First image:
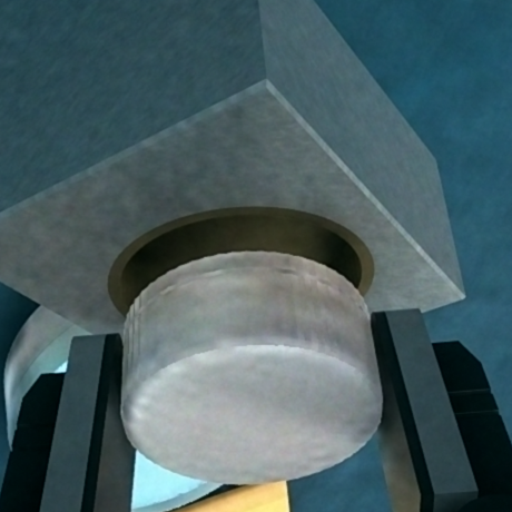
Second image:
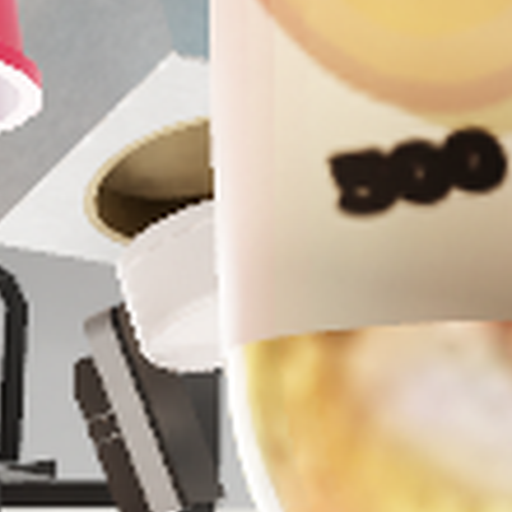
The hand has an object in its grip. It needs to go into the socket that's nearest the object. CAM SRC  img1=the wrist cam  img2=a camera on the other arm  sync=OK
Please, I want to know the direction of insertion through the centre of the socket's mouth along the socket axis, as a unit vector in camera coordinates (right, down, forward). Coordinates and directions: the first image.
[-0.04, -0.86, 0.51]

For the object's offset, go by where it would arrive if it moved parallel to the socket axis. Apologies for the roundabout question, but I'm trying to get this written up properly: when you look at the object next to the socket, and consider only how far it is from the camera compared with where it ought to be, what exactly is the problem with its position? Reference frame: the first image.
It's too close to the camera

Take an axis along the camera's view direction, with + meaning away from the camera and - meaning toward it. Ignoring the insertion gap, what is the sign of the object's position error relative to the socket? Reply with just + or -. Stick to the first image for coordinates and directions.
-

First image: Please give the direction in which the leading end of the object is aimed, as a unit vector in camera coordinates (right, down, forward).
[-0.02, -0.77, 0.64]

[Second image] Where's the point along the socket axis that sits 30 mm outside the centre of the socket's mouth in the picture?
[245, 329]

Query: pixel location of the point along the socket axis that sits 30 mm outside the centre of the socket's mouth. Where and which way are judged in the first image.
[253, 456]

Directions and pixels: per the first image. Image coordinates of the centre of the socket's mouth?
[240, 285]

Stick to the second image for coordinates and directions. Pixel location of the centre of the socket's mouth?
[207, 183]

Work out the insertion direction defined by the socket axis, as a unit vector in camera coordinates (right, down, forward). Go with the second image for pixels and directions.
[-0.28, -0.85, 0.44]

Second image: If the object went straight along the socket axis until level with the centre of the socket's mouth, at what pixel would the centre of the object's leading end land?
[211, 189]

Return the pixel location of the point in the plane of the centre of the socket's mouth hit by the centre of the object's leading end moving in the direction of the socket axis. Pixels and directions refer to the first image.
[242, 277]

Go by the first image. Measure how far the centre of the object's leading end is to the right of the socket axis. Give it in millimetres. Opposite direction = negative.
+0.3

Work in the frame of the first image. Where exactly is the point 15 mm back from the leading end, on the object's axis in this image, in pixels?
[251, 413]

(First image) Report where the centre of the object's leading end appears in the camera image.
[246, 332]

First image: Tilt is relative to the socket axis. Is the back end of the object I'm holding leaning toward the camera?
Yes.

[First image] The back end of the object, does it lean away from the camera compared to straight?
No

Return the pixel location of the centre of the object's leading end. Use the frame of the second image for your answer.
[224, 238]

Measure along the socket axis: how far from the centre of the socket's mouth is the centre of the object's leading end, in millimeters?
10.2 mm

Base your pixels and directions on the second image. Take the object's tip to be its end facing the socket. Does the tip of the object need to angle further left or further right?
Further right

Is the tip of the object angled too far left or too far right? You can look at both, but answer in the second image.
Too far left

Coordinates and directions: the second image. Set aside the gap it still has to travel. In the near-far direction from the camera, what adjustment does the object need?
Move it nearer the camera.
